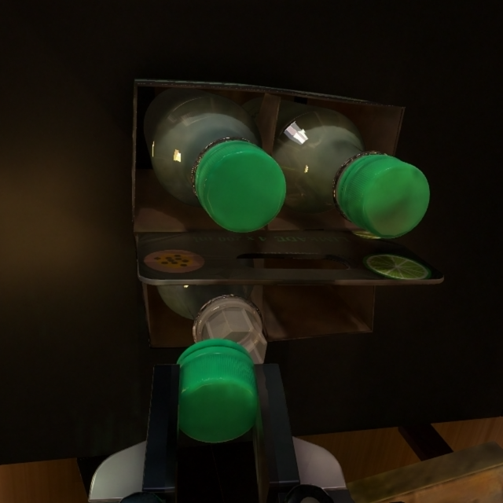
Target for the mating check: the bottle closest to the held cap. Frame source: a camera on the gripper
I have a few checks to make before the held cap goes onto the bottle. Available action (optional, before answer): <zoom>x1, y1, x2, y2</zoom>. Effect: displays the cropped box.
<zoom>120, 280, 300, 460</zoom>
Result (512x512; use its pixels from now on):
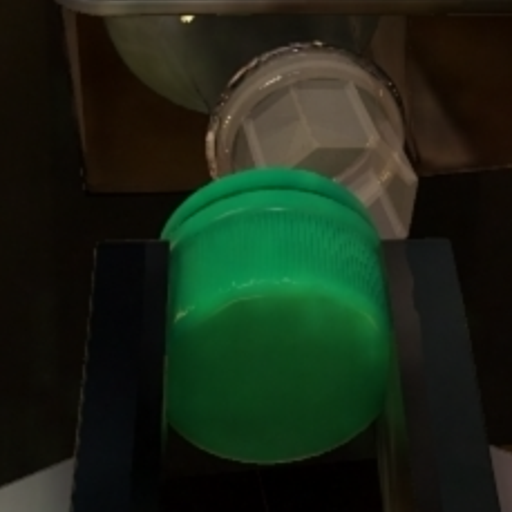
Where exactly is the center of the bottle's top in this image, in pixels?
[335, 209]
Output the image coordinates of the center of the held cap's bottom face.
[269, 256]
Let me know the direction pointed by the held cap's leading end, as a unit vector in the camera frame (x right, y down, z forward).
[-0.12, -0.45, 0.88]
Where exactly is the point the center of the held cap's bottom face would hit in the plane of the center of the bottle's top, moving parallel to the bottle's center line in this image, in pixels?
[255, 210]
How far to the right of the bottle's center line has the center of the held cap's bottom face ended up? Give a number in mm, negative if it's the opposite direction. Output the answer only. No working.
-9.0
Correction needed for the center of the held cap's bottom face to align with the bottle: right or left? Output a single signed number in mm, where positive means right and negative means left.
9.0
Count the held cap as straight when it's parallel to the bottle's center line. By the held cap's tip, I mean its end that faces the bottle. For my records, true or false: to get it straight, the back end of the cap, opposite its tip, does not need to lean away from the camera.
True
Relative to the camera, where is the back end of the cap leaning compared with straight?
Away from the camera
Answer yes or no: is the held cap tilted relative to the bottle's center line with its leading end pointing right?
yes
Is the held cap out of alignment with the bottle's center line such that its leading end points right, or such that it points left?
right
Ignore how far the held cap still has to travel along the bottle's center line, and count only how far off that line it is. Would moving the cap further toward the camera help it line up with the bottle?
No
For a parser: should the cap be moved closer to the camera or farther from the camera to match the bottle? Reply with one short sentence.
It should be moved farther from the camera.
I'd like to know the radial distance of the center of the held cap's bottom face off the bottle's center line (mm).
9.8 mm
